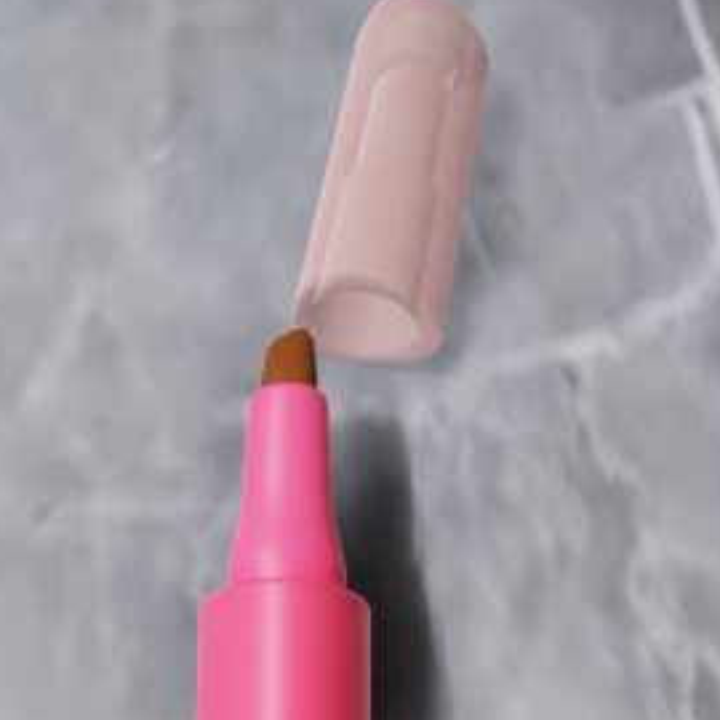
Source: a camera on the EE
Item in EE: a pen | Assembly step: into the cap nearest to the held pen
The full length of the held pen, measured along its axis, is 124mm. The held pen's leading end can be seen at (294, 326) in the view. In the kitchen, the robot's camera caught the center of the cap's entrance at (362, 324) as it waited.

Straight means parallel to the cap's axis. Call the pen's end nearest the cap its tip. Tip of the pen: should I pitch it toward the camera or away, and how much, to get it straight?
Away, 4°
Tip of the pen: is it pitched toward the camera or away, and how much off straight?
Toward, 4°
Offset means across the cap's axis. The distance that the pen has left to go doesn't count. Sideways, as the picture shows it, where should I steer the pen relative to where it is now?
Further right
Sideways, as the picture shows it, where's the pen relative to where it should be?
Too far left
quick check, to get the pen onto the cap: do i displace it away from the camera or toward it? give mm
away from the camera, 9.0 mm
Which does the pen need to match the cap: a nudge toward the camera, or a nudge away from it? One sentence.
It needs a nudge away from the camera.
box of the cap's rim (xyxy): [311, 292, 414, 354]
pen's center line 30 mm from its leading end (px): (290, 641)
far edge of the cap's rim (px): (355, 353)
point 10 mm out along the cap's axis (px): (344, 411)
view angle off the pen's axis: 62 deg
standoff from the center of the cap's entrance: 7.6 mm
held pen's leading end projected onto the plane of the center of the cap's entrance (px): (310, 257)
